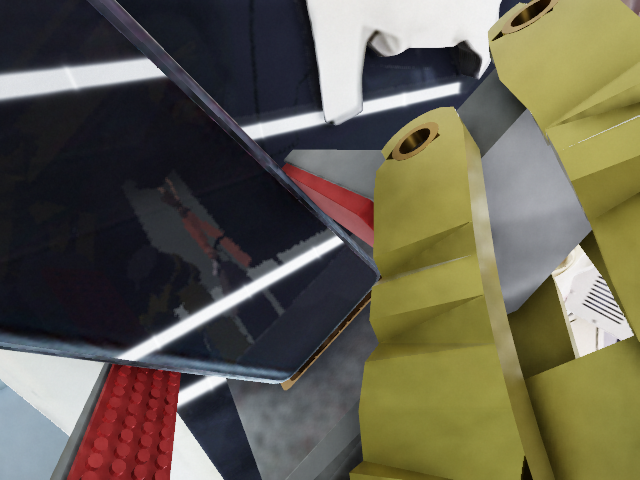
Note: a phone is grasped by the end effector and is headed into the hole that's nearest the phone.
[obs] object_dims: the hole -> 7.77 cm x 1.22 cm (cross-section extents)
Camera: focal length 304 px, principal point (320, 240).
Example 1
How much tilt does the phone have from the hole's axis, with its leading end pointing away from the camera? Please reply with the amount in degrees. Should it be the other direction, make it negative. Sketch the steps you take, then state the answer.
Leading end at (329, 322)
50 mm back along its center line: (271, 296)
If it were straight, that would be at (268, 281)
The difference has a component of 10.3 px closer to the camera
At about 1.63 px/mm, that's 10.3 / 1.63 = 6.3 mm
Its tail end leans asin(6.3 / 50) = 7° that way, so its leading end points farther from the camera
Answer: 7
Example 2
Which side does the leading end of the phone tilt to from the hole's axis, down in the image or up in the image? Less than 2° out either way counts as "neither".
up
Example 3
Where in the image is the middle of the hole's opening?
(337, 319)
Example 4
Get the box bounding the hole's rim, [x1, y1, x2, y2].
[282, 260, 394, 383]
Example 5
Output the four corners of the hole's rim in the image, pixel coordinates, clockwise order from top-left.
(379, 260), (394, 272), (292, 383), (282, 365)
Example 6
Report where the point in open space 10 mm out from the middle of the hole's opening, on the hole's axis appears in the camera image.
(327, 313)
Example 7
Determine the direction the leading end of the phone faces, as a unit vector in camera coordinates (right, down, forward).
[0.48, 0.42, 0.77]
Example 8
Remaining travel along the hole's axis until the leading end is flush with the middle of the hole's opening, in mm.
4.6 mm
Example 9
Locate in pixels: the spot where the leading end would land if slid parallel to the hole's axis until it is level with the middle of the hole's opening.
(334, 325)
